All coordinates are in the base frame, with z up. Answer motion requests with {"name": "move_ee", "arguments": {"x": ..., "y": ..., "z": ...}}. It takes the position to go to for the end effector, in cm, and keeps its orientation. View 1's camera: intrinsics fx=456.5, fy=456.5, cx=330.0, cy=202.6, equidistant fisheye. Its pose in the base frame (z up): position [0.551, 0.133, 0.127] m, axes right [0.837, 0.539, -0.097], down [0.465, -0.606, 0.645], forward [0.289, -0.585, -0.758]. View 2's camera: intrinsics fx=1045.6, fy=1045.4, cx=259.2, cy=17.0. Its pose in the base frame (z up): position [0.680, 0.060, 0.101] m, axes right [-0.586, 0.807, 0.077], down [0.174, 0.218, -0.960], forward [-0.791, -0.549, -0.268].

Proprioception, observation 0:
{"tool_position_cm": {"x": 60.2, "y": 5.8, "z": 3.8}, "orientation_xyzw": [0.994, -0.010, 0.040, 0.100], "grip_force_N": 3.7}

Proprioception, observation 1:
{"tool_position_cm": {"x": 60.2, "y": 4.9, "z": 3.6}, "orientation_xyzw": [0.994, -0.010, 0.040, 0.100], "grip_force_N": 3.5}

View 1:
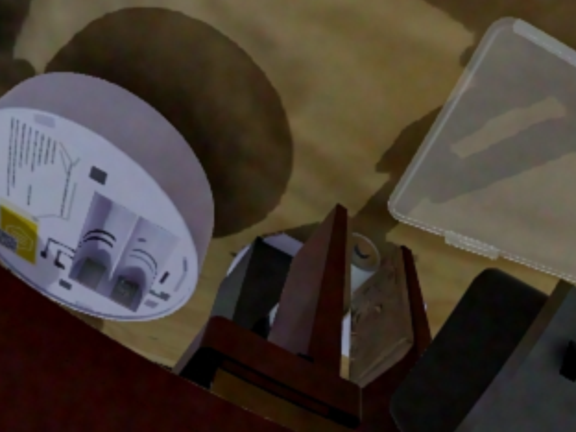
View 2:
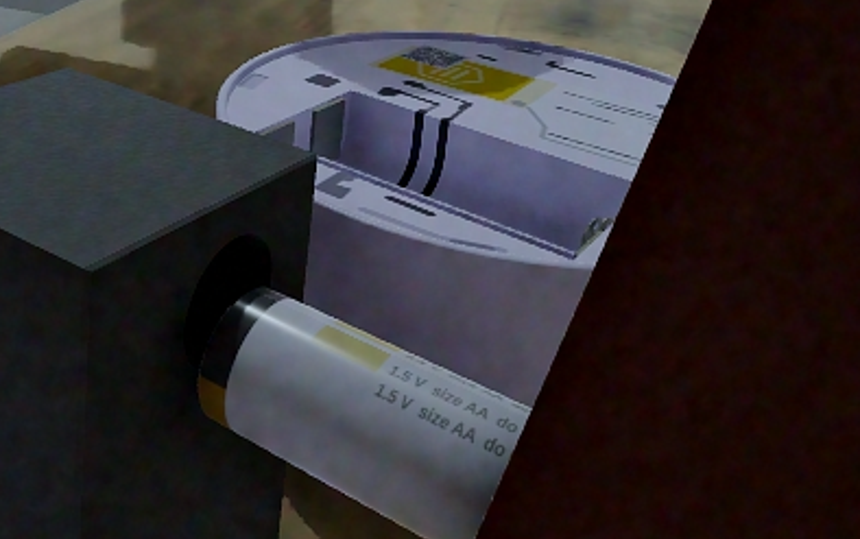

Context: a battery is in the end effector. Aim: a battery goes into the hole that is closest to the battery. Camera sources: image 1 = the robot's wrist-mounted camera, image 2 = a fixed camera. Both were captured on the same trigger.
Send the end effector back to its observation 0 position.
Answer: {"name": "move_ee", "arguments": {"x": 60.2, "y": 5.8, "z": 3.8}}
